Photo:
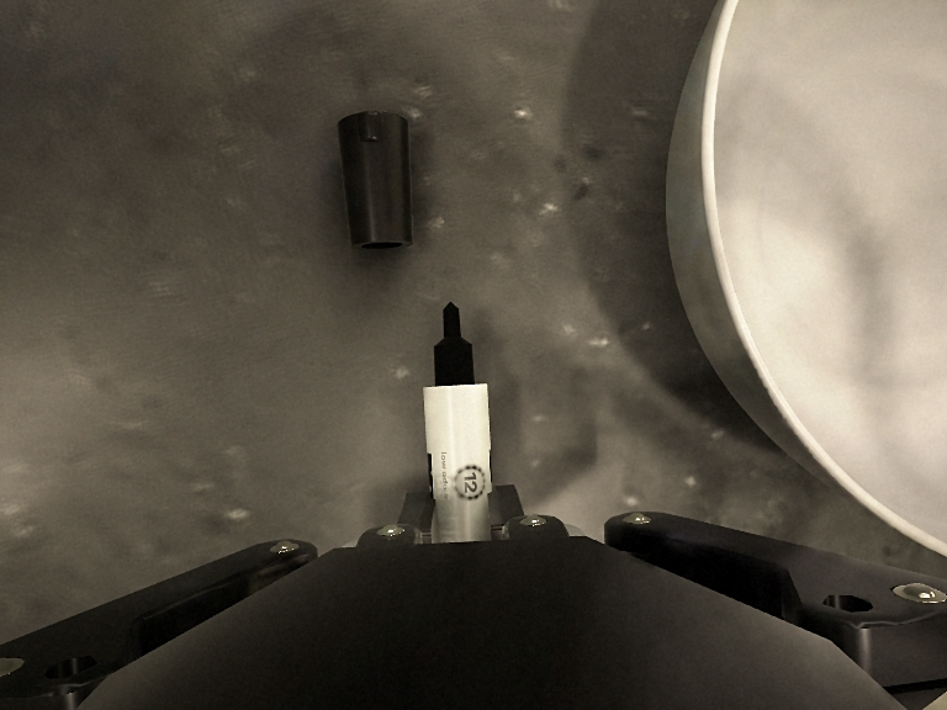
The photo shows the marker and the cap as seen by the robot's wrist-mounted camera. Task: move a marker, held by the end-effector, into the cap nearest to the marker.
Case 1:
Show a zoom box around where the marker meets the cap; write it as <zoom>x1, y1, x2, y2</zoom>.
<zoom>340, 130, 650, 440</zoom>
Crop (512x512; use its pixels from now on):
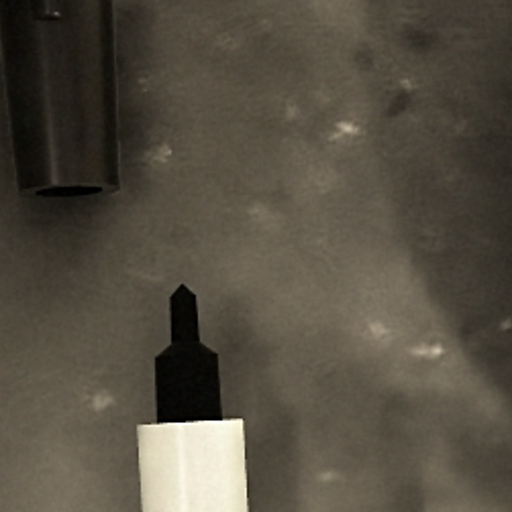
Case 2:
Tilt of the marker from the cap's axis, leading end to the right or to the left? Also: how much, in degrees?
1° right
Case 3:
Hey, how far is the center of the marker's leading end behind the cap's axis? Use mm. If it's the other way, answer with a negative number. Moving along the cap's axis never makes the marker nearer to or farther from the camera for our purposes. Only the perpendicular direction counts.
-8.7
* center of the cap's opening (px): [69, 191]
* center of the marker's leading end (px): [182, 283]
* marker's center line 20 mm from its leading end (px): [189, 415]
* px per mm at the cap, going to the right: 6.4
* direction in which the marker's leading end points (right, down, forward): [-0.06, -1.00, 0.05]
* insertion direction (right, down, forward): [-0.07, -1.00, -0.01]
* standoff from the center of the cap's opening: 16.1 mm
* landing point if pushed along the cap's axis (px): [174, 176]
